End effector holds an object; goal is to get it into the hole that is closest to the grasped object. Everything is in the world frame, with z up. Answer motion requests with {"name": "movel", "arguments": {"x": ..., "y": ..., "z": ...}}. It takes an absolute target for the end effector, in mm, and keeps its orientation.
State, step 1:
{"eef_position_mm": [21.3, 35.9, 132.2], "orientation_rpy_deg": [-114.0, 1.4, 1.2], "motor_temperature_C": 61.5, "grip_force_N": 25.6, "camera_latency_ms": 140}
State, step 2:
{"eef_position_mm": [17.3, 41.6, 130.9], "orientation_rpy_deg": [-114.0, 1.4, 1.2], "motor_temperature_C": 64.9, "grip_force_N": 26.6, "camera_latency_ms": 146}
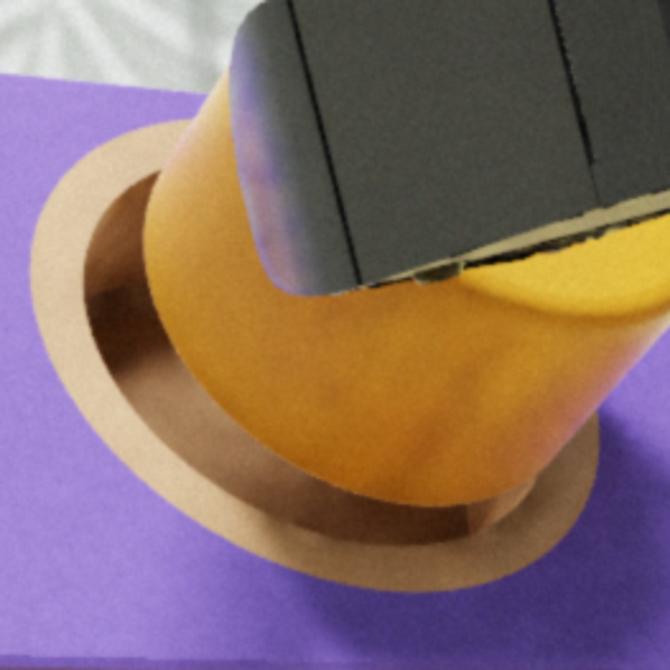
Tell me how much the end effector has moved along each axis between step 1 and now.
[-4.0, 5.7, -1.3]

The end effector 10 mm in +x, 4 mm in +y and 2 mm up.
{"name": "movel", "arguments": {"x": 27.3, "y": 45.6, "z": 132.9}}
